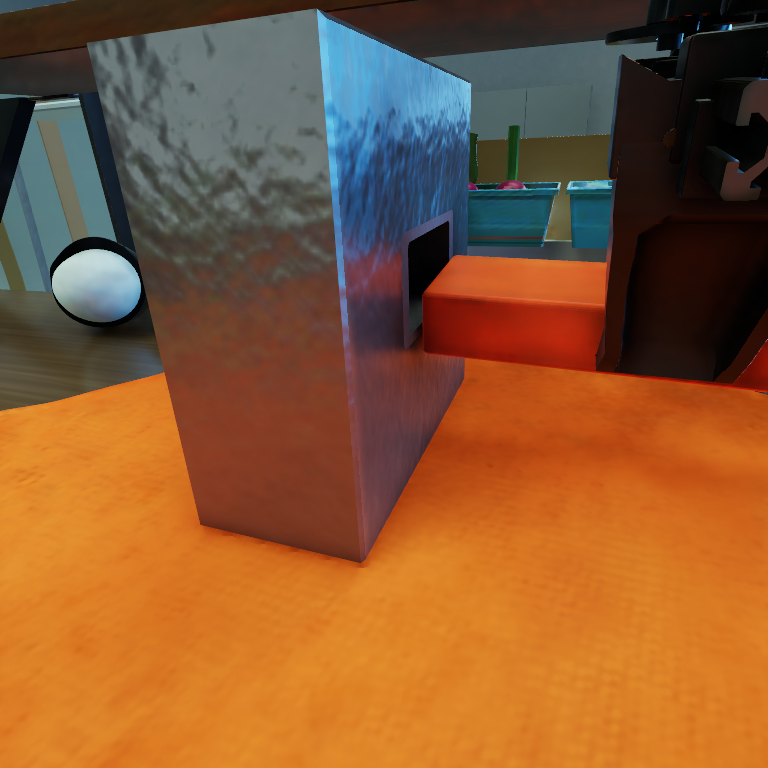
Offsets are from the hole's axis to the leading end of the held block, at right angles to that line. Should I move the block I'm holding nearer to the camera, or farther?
I should move it nearer.
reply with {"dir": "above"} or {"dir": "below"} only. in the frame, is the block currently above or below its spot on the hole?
{"dir": "below"}
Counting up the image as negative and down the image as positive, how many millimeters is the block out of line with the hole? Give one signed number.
+6 mm
